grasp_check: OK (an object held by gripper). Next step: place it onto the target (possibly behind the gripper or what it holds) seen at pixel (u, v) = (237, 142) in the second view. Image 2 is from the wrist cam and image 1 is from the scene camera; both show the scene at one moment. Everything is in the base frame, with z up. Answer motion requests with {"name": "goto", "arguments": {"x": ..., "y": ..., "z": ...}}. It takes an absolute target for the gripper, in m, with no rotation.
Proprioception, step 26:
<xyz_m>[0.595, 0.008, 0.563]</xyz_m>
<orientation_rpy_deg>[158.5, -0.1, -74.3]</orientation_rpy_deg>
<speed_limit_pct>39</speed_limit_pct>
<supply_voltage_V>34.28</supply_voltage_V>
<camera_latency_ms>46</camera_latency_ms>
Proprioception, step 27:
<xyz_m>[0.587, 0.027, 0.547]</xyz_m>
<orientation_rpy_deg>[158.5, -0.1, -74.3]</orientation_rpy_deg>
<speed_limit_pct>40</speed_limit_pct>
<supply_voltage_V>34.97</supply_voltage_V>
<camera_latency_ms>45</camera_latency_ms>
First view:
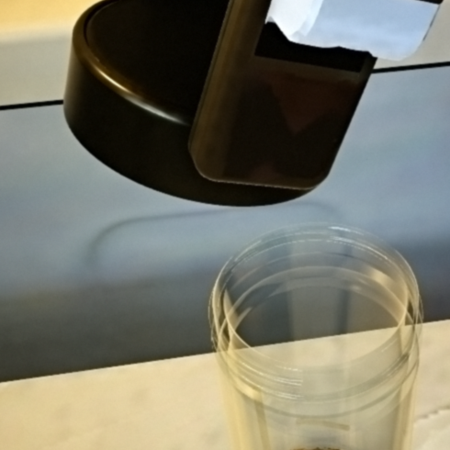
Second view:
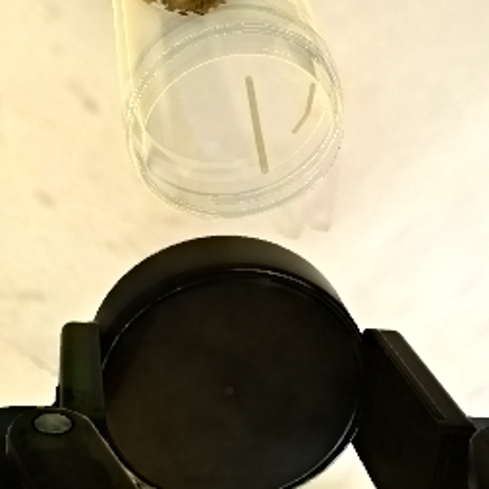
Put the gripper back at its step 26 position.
{"name": "goto", "arguments": {"x": 0.595, "y": 0.008, "z": 0.563}}
